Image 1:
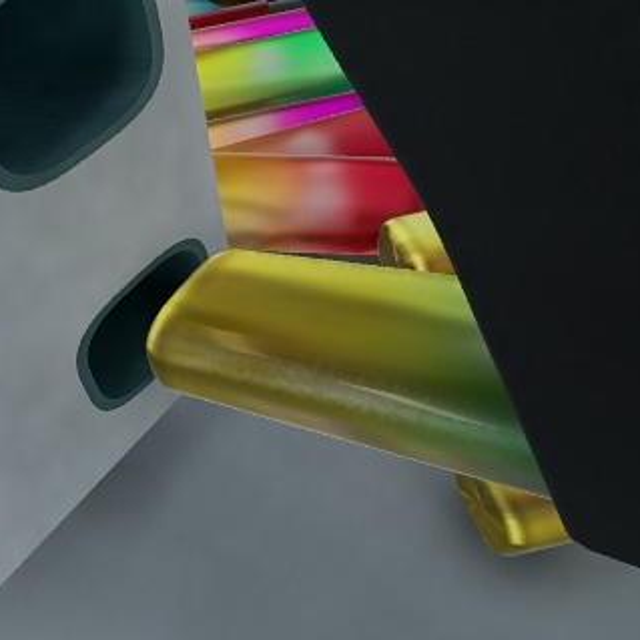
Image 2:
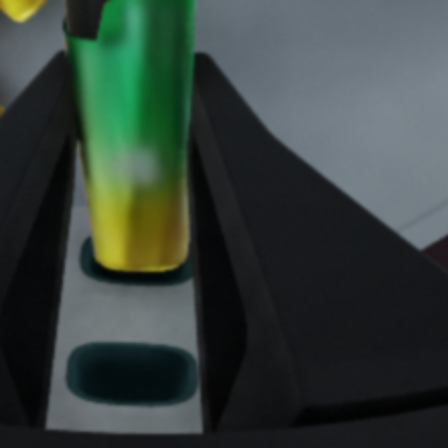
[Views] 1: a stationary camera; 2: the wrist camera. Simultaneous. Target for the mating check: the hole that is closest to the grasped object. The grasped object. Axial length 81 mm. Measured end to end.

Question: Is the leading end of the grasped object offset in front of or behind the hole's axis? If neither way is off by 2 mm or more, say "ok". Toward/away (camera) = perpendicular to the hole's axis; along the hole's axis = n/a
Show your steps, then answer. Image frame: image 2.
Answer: Image 2: leading end at [141, 255], hole at [138, 258]
Image 1: leading end at [188, 315], hole at [151, 325]
Let g be the gap along the axis, d the offset away from image 2's camera, and s the offset to the right in image 2
s ≈ 0.6 mm
In image 2 it looks 0.9 mm out along the axis: 0.54 g + 0.84 d = 0.9
In image 1 it looks 4.1 mm out along the axis: 0.77 g + 0.45 d - 0.46 s = 4.1
Solving: g = 8.1 mm, d = -4.1 mm
Answer: in front
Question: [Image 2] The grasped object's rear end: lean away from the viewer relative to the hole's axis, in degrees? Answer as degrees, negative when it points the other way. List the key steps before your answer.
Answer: If it were straight, the grasped object would be seen about 33° from end-on
It's seen about 32° from end-on
Its rear end leans 33 - 32 = 1° toward the viewer, so its leading end points away from the viewer
Answer: -1
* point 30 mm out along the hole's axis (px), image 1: [346, 389]
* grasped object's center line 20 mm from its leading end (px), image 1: [337, 345]
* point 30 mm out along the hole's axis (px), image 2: [147, 184]
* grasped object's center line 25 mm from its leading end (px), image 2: [137, 192]
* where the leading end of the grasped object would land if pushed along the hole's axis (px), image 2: [138, 272]
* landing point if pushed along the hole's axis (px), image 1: [142, 301]
